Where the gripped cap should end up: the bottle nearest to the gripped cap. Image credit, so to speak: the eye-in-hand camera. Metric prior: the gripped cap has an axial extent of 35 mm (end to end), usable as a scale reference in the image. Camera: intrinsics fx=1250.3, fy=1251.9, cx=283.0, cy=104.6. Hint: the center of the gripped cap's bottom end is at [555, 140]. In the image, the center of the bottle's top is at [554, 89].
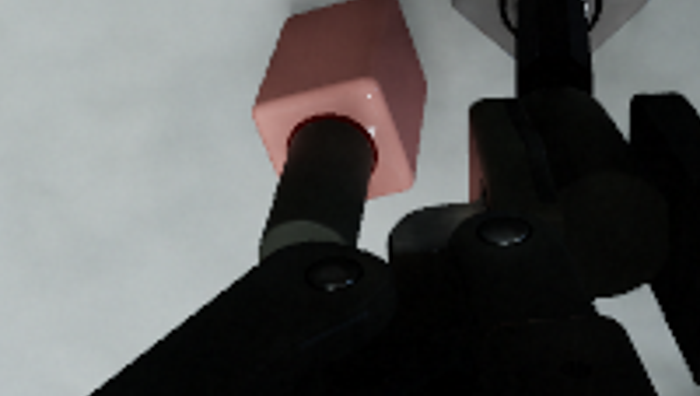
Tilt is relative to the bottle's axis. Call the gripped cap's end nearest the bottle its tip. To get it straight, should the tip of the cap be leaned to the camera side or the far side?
Lean it 11° to the camera side.

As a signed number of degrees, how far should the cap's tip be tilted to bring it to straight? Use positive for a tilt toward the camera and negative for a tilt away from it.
+11°

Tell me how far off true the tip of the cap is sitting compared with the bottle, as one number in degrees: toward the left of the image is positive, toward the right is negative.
9°

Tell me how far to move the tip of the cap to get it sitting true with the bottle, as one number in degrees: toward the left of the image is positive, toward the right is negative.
-9°

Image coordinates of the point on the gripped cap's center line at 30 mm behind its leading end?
[597, 221]

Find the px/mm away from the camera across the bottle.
5.6

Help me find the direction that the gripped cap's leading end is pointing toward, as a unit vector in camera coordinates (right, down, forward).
[0.04, -0.30, 0.95]

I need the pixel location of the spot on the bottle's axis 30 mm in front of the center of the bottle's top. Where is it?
[559, 195]

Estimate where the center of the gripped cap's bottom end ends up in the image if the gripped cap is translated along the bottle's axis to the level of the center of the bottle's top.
[553, 89]
